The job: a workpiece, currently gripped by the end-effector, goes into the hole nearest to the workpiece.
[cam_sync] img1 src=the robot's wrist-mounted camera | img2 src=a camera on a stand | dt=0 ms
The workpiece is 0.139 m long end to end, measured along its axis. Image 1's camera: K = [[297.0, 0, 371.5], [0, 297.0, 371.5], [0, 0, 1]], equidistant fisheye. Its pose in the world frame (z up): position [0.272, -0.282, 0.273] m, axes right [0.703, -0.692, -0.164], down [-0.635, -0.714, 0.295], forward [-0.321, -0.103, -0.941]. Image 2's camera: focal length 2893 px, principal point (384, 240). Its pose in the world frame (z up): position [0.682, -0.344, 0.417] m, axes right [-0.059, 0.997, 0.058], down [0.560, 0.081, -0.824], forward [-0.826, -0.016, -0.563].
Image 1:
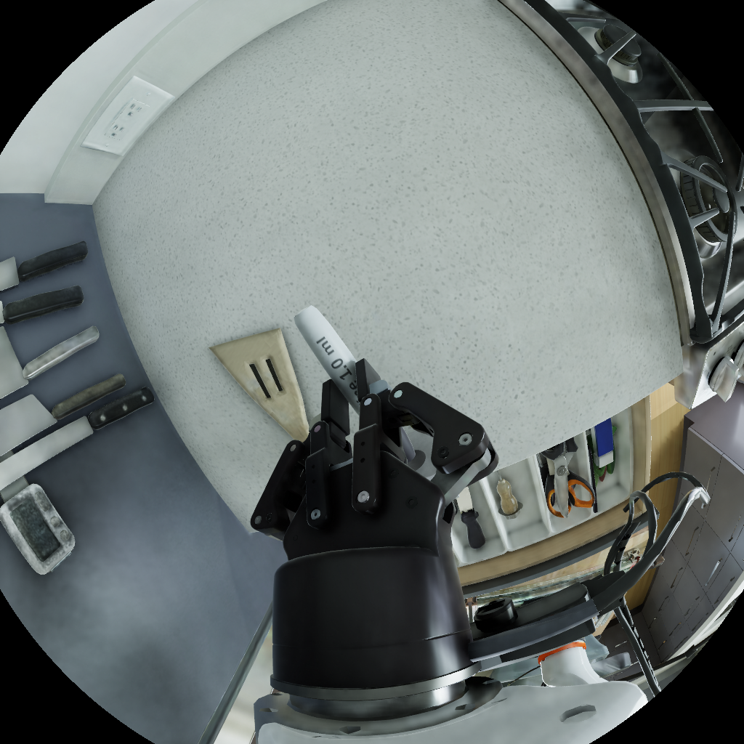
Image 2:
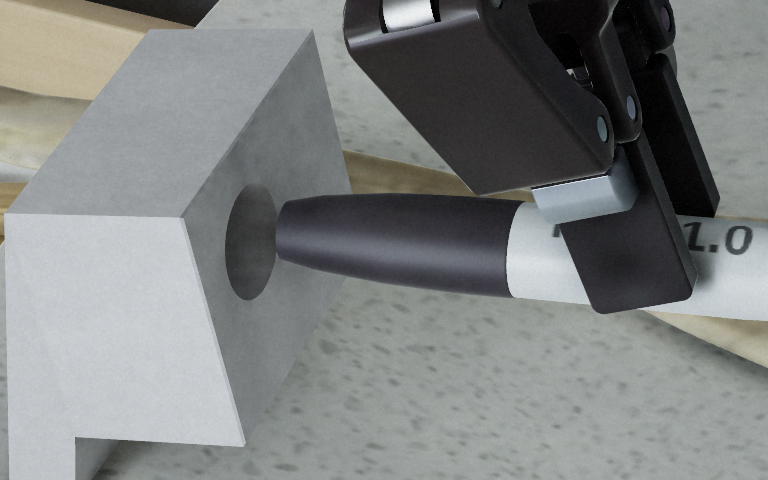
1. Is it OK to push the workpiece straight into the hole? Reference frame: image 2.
No. Tilt the workpiece's tail end 2.9 degrees up in the image and 6.5 degrees closer to the camera, pivoting on its leading end. Move the workpiece 3 mm down in the image and 3 mm farther from the camera. Then push it straight in.
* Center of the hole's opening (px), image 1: (410, 461)
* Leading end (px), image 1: (408, 457)
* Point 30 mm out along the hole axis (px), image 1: (394, 438)
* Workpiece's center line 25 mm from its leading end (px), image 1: (392, 436)
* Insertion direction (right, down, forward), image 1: [0.49, 0.77, 0.42]
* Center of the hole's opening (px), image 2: (251, 241)
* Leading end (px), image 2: (284, 230)
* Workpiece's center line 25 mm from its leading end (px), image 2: (397, 239)
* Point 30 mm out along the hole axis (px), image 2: (380, 244)
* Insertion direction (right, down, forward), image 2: [-0.92, -0.03, 0.39]
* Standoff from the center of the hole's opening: 9 mm
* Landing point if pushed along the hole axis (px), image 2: (245, 229)
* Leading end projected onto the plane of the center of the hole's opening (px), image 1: (412, 464)
